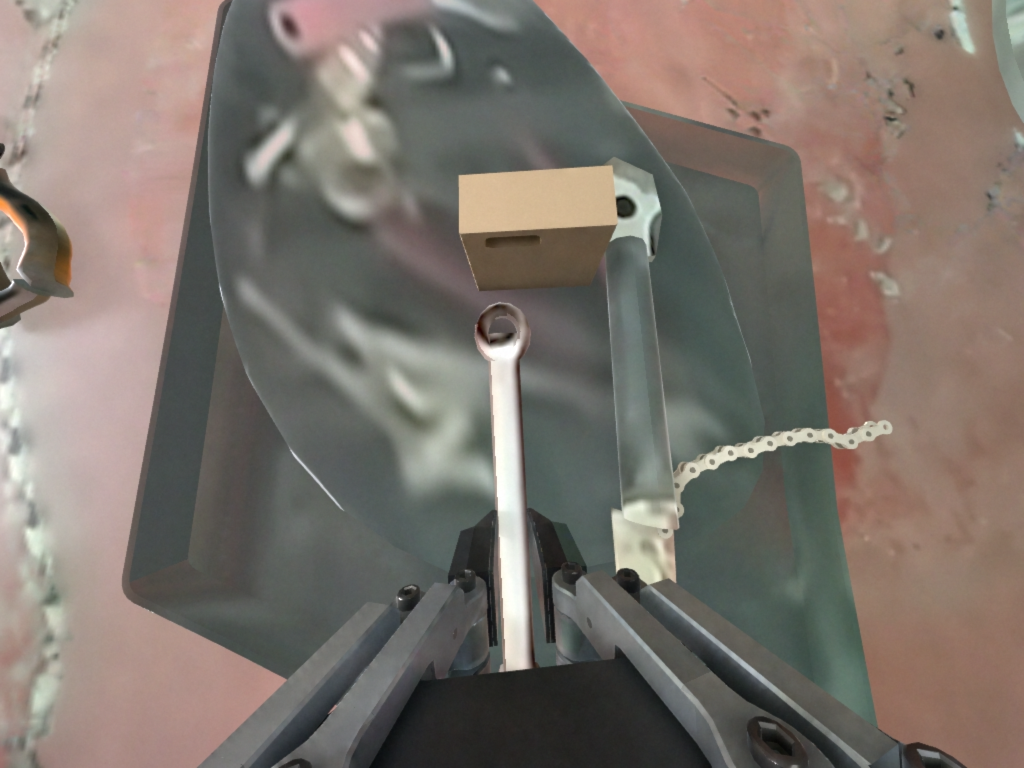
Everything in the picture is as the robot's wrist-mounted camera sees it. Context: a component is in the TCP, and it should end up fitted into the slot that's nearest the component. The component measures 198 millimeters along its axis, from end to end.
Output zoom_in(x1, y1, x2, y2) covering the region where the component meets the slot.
zoom_in(350, 190, 680, 520)
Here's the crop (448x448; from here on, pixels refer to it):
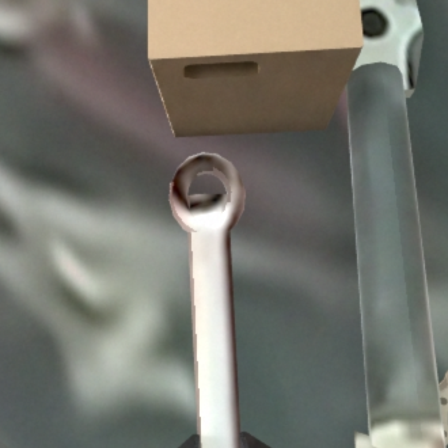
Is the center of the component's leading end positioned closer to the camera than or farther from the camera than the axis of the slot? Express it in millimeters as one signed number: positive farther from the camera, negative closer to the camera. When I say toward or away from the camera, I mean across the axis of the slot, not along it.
2.1
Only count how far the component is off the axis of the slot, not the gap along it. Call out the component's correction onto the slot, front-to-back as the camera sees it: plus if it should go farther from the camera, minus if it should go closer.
-2.1 mm
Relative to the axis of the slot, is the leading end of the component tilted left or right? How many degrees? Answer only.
1 degree left
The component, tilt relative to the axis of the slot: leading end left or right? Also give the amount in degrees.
1 degree left
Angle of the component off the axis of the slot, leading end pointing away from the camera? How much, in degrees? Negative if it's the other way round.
-9
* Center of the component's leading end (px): [204, 152]
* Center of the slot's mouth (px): [220, 70]
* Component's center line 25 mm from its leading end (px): [207, 224]
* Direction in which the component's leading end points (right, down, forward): [-0.05, -1.00, 0.01]
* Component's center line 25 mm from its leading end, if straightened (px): [206, 222]
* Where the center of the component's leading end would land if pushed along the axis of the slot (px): [202, 74]
